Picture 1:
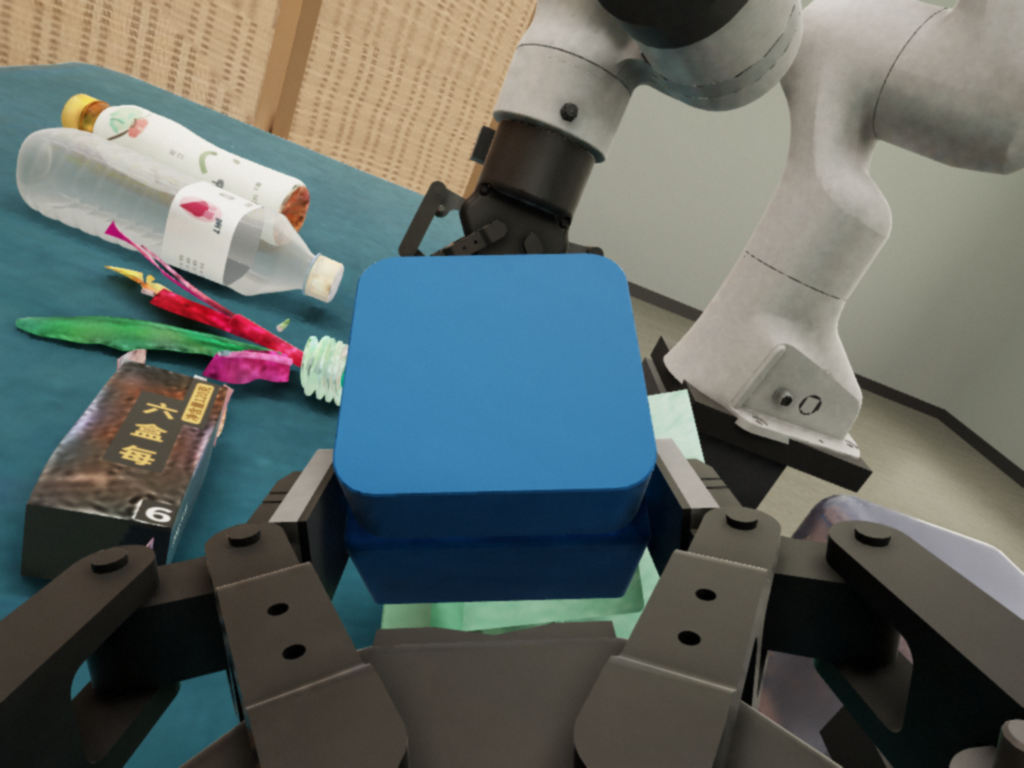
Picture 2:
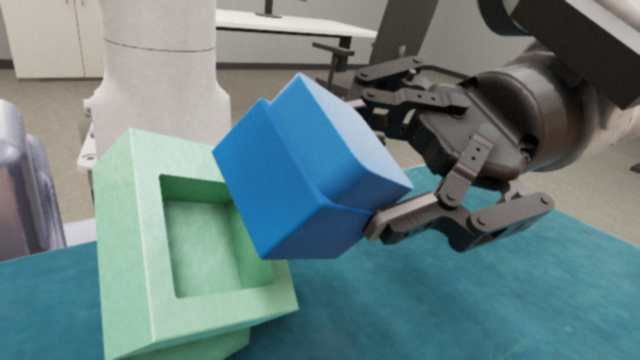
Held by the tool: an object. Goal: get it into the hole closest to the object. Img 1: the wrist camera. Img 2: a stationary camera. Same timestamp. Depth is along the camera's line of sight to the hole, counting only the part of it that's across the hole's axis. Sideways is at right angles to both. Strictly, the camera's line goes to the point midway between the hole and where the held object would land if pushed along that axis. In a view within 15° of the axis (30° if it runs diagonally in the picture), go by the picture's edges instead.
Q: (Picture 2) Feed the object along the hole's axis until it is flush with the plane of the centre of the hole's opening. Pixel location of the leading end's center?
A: [232, 233]

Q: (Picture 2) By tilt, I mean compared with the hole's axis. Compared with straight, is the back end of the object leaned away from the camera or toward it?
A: Away from the camera

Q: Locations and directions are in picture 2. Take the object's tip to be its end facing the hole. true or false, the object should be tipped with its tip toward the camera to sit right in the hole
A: false

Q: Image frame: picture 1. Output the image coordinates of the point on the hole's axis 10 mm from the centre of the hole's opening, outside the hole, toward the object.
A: [523, 509]

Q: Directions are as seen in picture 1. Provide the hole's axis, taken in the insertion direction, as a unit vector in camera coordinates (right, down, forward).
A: [0.25, 0.63, 0.74]

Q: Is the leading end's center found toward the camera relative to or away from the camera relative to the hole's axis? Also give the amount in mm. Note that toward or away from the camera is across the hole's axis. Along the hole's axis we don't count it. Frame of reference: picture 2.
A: 7.6 mm away

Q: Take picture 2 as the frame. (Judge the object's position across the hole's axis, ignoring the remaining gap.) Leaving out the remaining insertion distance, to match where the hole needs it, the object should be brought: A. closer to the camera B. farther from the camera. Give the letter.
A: A

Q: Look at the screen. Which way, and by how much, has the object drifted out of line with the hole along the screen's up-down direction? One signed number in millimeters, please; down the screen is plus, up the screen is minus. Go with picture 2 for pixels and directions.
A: +3.9 mm

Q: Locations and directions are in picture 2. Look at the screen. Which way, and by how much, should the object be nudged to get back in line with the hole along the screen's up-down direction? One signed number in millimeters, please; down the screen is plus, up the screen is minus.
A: -3.9 mm

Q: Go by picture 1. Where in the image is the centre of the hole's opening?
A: [530, 524]

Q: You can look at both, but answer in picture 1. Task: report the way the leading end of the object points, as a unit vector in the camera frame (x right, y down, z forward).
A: [0.00, 0.57, 0.82]

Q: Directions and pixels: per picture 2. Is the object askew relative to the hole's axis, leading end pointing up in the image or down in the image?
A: Down

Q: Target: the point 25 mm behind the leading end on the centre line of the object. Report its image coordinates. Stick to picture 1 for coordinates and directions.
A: [496, 441]

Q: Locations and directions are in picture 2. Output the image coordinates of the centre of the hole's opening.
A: [221, 232]

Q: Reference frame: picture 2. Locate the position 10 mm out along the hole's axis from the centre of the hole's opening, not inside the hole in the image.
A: [231, 226]

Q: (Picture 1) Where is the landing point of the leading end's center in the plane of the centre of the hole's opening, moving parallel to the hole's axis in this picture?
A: [530, 547]

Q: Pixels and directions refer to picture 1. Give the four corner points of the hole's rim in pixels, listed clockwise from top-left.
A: [441, 456], [618, 428], [645, 611], [429, 635]

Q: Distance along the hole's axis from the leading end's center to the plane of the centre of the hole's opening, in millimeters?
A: 39.3 mm

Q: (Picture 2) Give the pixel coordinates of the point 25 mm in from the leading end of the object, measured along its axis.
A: [309, 178]

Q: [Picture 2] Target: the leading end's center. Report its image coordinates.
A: [277, 207]

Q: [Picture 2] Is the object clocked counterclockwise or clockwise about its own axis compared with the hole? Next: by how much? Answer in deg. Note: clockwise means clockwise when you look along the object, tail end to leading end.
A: 0 degrees

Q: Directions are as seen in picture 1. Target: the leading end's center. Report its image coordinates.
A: [497, 485]

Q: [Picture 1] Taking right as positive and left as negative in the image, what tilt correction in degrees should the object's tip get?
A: 11°

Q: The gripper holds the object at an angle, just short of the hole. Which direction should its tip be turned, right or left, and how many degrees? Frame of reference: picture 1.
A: Right, 11 degrees
